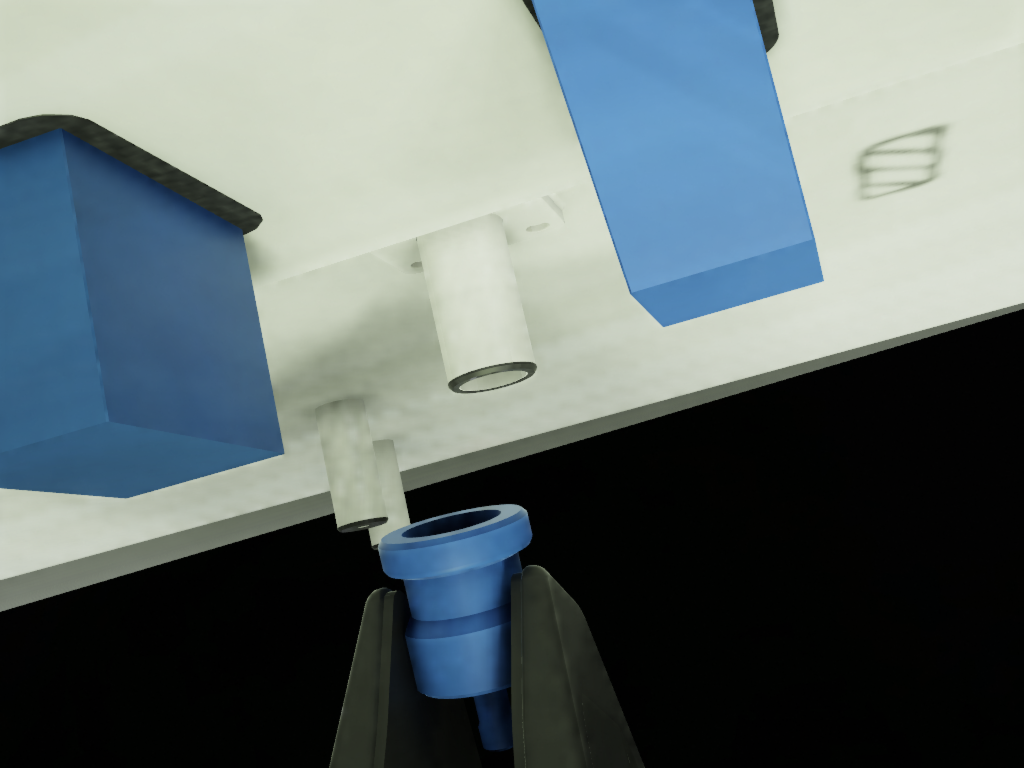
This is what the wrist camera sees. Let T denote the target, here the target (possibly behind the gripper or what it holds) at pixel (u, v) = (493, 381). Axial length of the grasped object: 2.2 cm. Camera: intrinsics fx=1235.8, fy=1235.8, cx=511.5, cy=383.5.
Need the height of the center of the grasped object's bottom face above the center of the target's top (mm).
11.3 mm
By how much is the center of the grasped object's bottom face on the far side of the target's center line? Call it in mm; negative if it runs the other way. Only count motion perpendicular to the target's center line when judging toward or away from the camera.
6.5
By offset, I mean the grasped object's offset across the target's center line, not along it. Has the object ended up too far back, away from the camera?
Yes
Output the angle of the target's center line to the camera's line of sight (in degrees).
78°
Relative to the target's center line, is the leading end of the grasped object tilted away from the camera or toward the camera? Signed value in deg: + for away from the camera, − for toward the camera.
-15
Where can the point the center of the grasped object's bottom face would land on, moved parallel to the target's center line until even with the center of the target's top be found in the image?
(427, 409)
